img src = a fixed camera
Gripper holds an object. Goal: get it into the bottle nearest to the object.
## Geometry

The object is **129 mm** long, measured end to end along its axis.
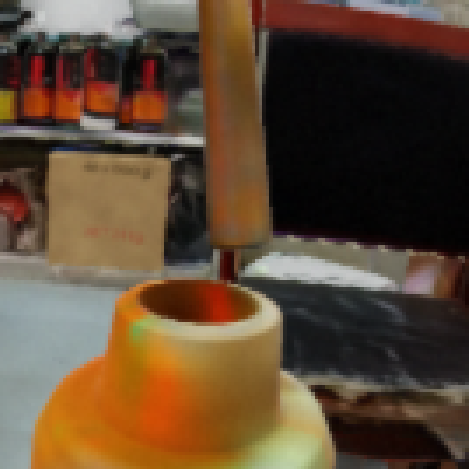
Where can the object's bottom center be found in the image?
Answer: (241, 250)
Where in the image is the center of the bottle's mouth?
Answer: (199, 300)
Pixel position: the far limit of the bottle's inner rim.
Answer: (202, 280)
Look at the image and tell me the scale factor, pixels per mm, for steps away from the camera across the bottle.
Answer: 3.0
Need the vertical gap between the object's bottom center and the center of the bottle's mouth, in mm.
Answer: 9.2
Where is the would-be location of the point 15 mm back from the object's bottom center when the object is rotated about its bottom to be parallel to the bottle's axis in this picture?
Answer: (256, 112)
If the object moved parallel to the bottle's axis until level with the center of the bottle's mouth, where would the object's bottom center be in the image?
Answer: (232, 327)
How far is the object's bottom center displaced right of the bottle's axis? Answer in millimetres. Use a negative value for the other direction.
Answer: 4.3
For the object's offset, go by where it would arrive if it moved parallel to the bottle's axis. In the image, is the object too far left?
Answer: No
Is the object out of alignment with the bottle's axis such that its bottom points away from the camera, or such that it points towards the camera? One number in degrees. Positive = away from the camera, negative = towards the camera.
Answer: -10.8
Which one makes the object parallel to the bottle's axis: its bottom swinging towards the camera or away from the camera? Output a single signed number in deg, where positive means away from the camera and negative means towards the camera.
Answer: 10.8
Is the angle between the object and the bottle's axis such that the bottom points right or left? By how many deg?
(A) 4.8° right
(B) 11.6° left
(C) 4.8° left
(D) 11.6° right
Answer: D
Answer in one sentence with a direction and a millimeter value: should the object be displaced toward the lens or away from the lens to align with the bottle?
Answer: It should be displaced 7.2 mm away from the lens.
